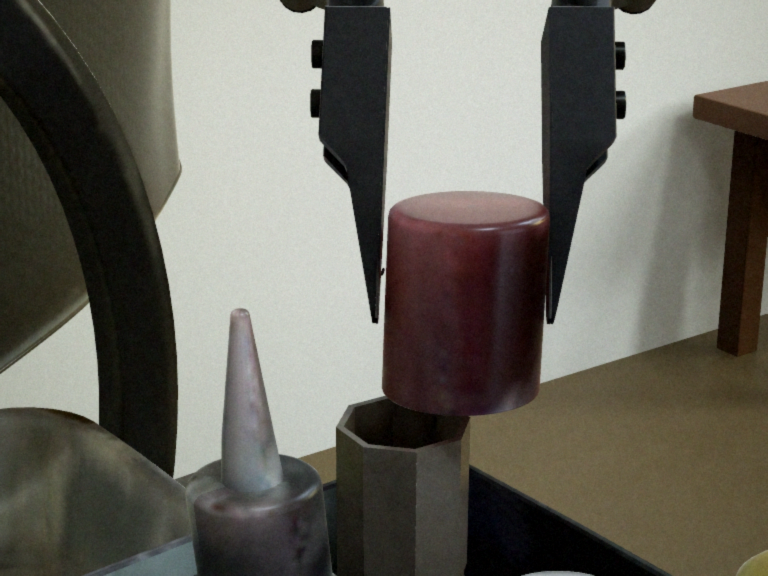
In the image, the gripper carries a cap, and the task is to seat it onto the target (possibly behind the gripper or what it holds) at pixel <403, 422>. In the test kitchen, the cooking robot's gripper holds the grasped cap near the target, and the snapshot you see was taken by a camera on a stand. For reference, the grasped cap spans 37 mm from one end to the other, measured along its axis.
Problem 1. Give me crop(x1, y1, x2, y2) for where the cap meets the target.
crop(330, 160, 740, 570)
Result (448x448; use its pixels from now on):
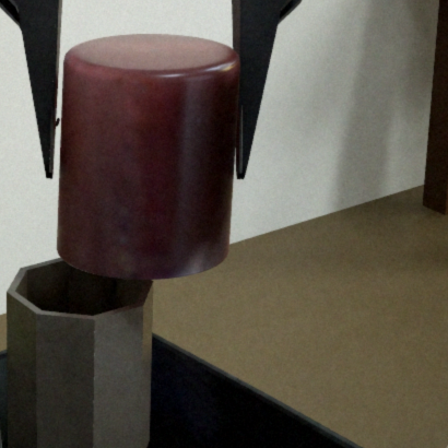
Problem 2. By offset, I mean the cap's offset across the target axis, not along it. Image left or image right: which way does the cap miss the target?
Image right
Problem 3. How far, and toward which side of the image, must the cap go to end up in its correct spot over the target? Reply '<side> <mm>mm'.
left 11mm
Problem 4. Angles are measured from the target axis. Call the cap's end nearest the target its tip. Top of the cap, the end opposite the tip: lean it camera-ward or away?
Camera-ward
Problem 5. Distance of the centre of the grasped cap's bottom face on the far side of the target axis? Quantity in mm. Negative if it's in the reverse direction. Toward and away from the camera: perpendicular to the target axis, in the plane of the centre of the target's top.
3
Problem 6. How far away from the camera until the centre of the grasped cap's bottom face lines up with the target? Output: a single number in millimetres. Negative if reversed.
-3
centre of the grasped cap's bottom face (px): (142, 250)
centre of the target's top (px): (80, 286)
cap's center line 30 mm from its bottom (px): (145, 88)
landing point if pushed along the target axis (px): (142, 281)
